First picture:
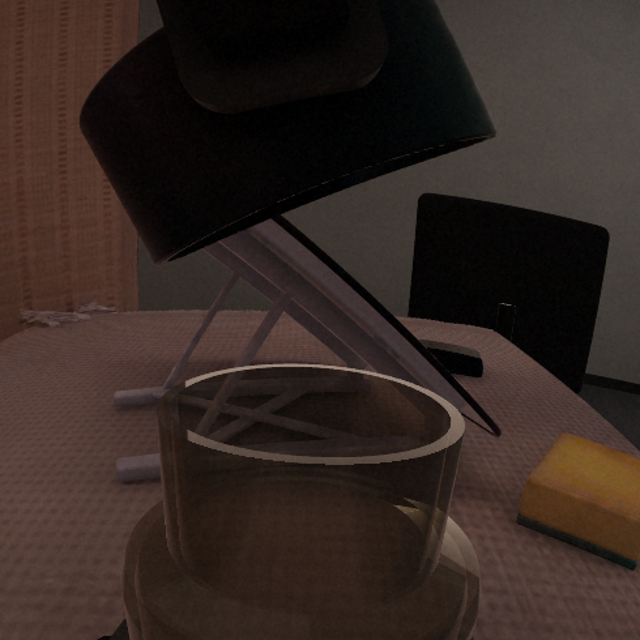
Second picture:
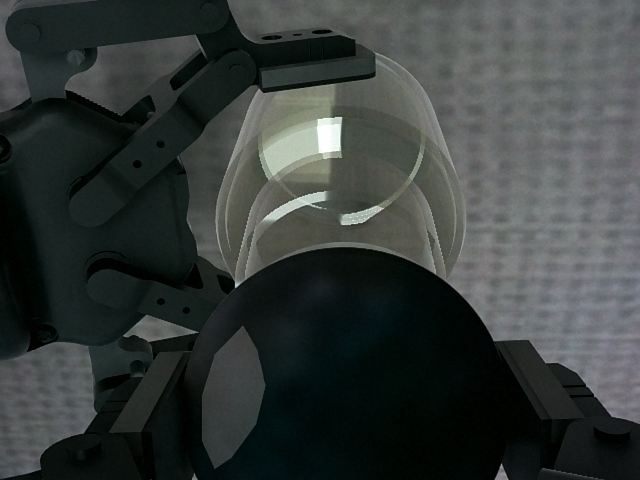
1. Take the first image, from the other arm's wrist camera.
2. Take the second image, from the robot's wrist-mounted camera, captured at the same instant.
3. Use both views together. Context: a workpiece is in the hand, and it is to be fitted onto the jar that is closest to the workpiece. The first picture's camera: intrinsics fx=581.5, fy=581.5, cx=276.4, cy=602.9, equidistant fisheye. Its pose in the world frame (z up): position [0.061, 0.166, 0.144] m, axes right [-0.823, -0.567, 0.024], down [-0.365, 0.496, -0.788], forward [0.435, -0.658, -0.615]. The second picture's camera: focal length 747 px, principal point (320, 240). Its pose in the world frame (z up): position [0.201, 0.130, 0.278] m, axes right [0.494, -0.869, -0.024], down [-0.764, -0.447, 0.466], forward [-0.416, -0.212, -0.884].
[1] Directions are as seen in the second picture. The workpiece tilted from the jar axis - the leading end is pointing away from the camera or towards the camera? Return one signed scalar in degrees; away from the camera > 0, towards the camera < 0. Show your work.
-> Leading end at (344, 378)
20 mm back along its center line: (344, 401)
If it were straight, that would be at (344, 444)
The difference has a component of 35.1 px towards the camera
At about 4.01 px/mm, that's 35.1 / 4.01 = 8.8 mm
Its tail end leans asin(8.8 / 20) = 26° that way, so its leading end points away from the camera
Answer: 26
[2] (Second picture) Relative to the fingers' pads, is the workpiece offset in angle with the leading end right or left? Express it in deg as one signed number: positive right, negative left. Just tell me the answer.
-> 0
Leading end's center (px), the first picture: (323, 192)
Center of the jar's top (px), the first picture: (311, 401)
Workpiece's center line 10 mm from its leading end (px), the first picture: (298, 140)
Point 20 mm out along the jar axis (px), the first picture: (316, 292)
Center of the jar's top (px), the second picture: (340, 287)
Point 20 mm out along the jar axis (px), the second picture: (340, 330)
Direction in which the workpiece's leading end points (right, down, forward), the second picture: [0.03, -0.03, 1.00]
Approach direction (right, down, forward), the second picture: [0.02, -0.47, 0.88]
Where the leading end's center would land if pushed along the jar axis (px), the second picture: (343, 288)
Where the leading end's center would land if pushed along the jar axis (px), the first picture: (313, 400)
